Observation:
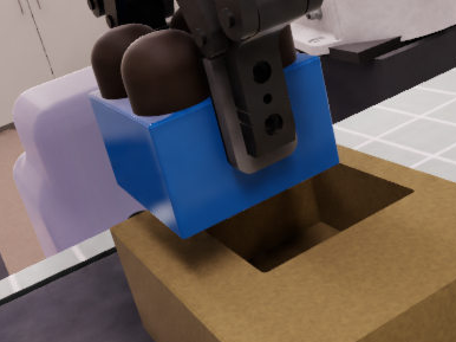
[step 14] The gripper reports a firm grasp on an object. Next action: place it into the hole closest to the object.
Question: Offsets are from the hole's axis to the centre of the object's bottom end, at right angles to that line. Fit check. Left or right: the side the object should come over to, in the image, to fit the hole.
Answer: Right
